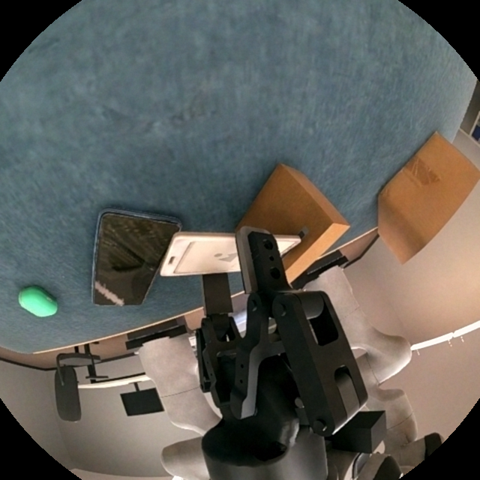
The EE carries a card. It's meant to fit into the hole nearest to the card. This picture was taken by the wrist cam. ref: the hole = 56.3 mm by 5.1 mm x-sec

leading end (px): [279, 254]
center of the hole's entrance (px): [282, 254]
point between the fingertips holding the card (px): [230, 258]
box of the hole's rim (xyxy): [263, 230, 305, 275]
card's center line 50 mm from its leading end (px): [227, 256]
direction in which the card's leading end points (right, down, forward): [0.84, 0.01, 0.54]
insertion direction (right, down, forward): [0.80, 0.01, 0.60]
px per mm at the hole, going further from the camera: 0.9
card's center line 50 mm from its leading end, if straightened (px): [230, 256]
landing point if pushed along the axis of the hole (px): [282, 254]

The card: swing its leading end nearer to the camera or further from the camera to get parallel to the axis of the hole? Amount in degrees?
further, 4.3 degrees

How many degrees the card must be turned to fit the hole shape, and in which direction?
11.6° counterclockwise

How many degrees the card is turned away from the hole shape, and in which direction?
11.6° clockwise

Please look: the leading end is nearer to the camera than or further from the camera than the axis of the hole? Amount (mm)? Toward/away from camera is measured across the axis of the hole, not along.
further, 1 mm

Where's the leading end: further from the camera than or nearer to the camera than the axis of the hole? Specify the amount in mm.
further, 1 mm
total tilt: 4.3 degrees
